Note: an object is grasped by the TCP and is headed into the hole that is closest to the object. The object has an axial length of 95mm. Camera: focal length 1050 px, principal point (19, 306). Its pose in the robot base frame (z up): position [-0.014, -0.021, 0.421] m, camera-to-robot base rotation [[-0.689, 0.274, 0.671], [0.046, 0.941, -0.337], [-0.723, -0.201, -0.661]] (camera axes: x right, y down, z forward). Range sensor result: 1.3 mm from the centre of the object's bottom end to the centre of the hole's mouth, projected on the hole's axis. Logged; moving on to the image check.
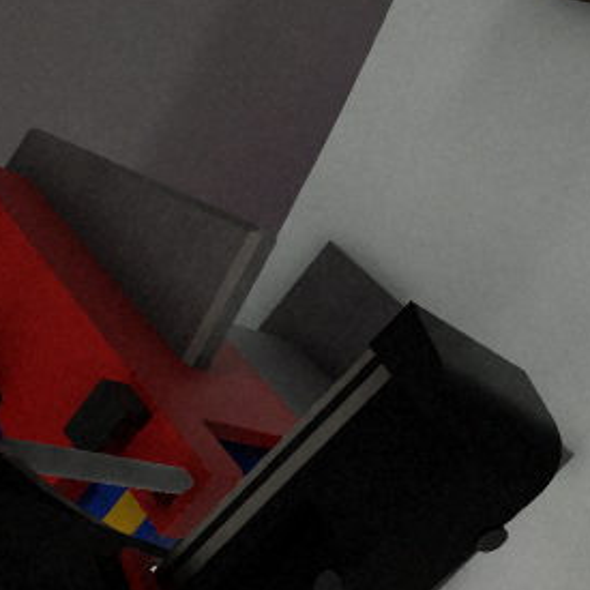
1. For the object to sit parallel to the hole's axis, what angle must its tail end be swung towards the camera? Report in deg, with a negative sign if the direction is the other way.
-1
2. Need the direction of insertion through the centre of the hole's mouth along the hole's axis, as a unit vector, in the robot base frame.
[0.00, 0.00, -1.00]
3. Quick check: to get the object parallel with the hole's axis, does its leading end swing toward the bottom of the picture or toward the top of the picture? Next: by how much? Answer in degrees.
0°
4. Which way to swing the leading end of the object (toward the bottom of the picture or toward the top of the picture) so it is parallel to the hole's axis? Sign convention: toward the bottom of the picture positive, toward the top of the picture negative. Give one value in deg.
0
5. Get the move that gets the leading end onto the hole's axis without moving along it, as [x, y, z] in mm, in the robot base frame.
[10.4, 0.1, 0.0]
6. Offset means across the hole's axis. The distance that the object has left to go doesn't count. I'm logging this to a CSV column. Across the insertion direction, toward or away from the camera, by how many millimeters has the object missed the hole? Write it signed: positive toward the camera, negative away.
10.0
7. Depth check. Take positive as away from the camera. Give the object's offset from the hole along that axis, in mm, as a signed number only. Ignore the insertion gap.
-10.0
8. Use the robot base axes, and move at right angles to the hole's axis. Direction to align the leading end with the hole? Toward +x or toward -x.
+x
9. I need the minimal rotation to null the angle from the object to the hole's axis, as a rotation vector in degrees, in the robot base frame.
[0, 1, 0]
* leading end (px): (190, 482)
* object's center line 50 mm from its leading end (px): (42, 459)
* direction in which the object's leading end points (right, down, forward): [0.71, 0.21, 0.68]
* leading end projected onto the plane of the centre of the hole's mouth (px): (193, 483)
